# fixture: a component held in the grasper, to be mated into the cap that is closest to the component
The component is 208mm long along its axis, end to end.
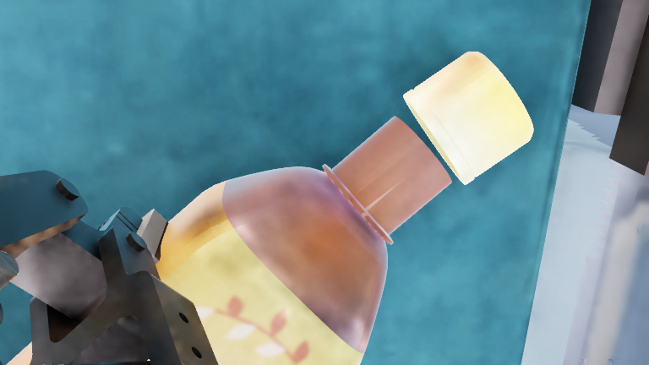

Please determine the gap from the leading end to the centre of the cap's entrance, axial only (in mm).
4.0 mm

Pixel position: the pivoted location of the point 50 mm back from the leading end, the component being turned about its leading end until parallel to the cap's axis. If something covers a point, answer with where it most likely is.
[281, 245]

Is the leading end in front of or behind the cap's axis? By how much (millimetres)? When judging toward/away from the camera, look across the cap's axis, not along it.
Can't tell exactly from this view: probably between 12.0 mm in front and 13.0 mm behind. I'd look again from closer, or from another side.

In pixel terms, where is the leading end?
[422, 149]

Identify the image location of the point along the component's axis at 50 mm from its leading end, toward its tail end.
[291, 263]

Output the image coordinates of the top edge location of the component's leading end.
[393, 116]

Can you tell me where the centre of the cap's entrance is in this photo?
[433, 140]

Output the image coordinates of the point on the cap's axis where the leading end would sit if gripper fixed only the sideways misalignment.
[421, 148]

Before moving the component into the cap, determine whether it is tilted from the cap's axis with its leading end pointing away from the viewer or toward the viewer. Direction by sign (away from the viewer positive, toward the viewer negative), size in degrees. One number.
+5

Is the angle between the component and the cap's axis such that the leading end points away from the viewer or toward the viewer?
Away

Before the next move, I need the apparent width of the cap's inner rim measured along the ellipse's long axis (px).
91 px

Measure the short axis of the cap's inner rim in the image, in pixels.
4 px

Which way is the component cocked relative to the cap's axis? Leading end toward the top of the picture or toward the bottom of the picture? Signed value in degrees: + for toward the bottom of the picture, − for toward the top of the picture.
-7

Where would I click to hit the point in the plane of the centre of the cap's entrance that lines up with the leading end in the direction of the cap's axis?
[434, 141]
